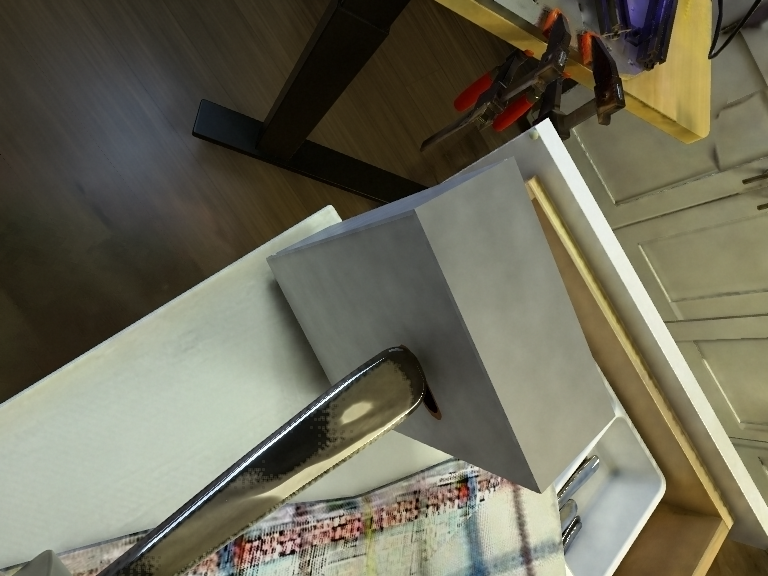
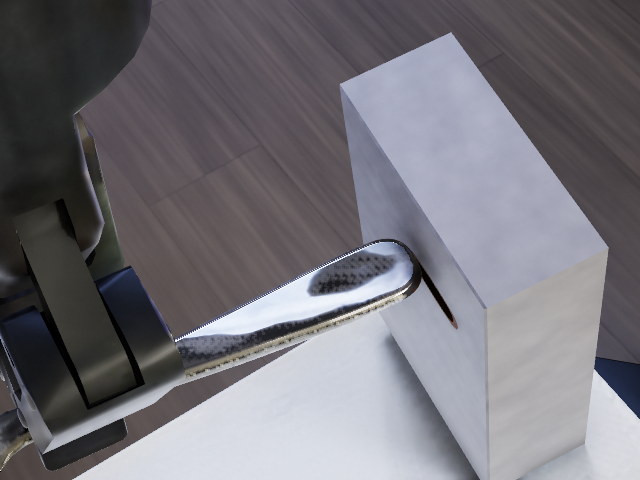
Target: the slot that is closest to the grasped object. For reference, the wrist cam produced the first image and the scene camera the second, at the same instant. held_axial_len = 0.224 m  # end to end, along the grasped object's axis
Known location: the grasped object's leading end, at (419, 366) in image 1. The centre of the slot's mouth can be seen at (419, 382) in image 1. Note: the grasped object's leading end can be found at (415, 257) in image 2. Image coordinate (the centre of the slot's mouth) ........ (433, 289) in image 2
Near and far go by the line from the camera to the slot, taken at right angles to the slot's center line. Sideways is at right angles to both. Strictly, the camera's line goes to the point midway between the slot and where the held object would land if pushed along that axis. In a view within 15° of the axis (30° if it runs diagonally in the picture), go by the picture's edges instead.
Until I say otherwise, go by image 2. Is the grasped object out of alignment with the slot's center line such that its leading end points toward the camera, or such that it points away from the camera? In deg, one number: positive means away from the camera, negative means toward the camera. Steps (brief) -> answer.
If it were straight, the grasped object would be seen about 78° from end-on
It's seen about 76° from end-on
Its back end leans 78 - 76 = 2° toward the camera, so its leading end points away from the camera
Answer: +2
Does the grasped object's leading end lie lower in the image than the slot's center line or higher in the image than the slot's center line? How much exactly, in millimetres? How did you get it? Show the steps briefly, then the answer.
Leading end at (415, 257), slot at (433, 289)
Gap along the axis ≈ 1.1 mm
Pushed straight in, it lands at (419, 256)
Its miss has a component of 36.8 px up in the image
Scale that way ≈ 3.85 px/mm
Offset = 36.8 / 3.85 = 9.6 mm
Answer: higher, 9.6 mm
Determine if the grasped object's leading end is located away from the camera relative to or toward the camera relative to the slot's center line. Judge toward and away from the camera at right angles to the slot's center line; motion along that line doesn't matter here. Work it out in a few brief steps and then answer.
Image 2: leading end at (415, 257), slot at (433, 289)
Image 1: leading end at (419, 366), slot at (419, 382)
Let g be the gap along the axis, d the offset away from image 2's camera, and s the offset downward in image 2
s ≈ -9.6 mm
In image 2 it looks 0.5 mm out along the axis: 0.98 g + 0.21 d = 0.5
In image 1 it looks -3.6 mm across the axis (down is positive): -0.8 d + 0.6 s = -3.6
Solving: g = 1.1 mm, d = -2.7 mm
Answer: toward
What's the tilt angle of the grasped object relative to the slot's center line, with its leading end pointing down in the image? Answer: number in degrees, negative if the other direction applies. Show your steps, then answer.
Leading end at (415, 257)
50 mm back along its center line: (239, 335)
If it were straight, that would be at (242, 342)
The difference has a component of 7.2 px up in the image
At about 3.95 px/mm, that's 7.2 / 3.95 = 1.8 mm
Its back end leans asin(1.8 / 50) = 2° that way, so its leading end points down in the image
Answer: +2
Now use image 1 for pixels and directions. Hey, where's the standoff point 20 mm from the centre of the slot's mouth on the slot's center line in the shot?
(366, 423)
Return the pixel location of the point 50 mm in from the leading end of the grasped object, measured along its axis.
(261, 482)
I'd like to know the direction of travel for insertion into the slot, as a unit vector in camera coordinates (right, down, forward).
[0.77, -0.46, 0.45]
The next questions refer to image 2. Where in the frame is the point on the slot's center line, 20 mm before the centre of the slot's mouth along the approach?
(365, 323)
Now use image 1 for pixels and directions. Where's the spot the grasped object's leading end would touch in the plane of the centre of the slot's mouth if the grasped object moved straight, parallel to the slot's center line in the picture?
(422, 363)
